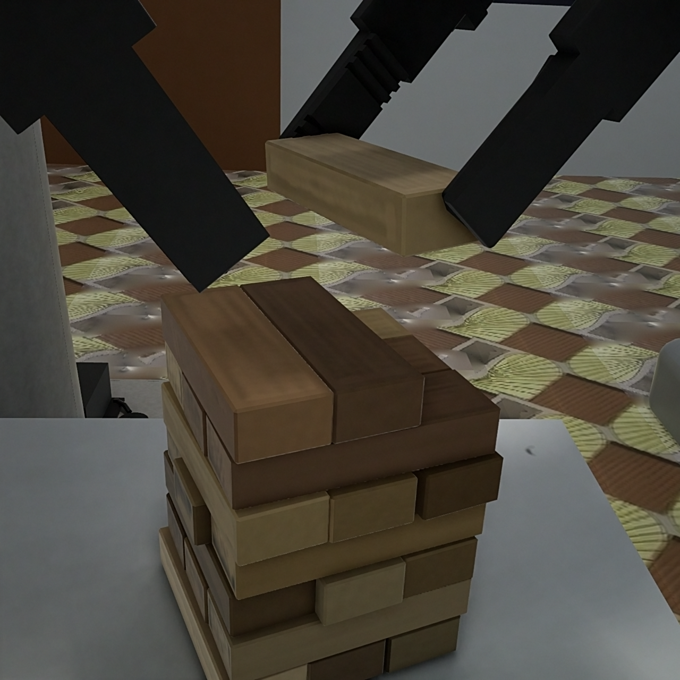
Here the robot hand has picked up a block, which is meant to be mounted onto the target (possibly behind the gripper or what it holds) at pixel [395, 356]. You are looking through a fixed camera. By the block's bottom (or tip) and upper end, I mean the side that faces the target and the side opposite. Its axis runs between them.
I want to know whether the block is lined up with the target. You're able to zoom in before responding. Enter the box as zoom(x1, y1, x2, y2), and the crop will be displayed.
zoom(200, 140, 530, 470)
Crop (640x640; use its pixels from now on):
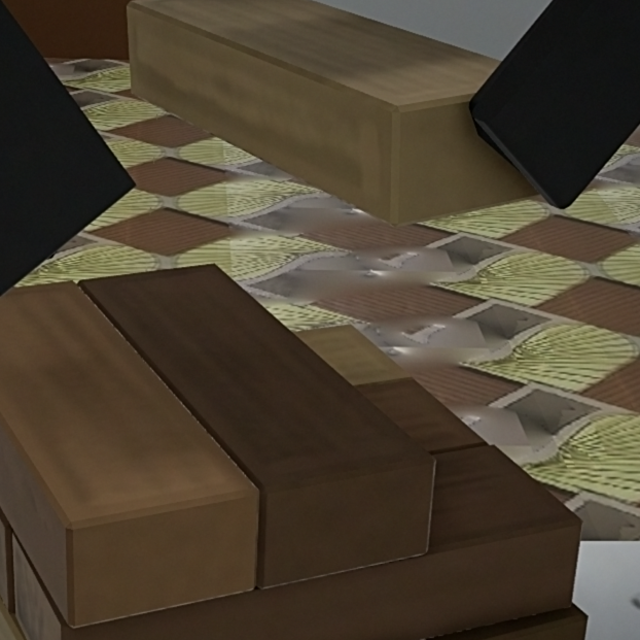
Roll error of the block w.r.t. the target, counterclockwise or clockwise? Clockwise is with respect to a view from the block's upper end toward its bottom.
Counterclockwise
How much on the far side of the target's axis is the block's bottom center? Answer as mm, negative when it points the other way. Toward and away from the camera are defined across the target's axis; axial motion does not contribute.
-2.7
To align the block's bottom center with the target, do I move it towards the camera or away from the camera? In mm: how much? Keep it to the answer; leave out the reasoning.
Away, 2.7 mm
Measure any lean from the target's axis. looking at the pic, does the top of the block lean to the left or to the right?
left
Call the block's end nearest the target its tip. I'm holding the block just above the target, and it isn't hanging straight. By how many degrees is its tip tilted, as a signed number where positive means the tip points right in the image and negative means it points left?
2.8°
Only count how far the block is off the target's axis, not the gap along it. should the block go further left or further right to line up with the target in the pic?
further right
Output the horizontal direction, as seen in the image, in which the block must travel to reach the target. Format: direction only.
right
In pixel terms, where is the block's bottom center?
(320, 140)
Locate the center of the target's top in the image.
(379, 420)
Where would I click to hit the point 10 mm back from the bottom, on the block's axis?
(320, 60)
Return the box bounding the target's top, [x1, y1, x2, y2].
[271, 376, 494, 470]
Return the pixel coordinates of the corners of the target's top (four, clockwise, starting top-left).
(271, 399), (414, 376), (494, 442), (340, 470)
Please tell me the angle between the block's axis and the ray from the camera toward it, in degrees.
74.1°
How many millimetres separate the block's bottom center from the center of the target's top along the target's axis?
39.8 mm
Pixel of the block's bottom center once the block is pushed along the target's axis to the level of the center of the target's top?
(306, 424)
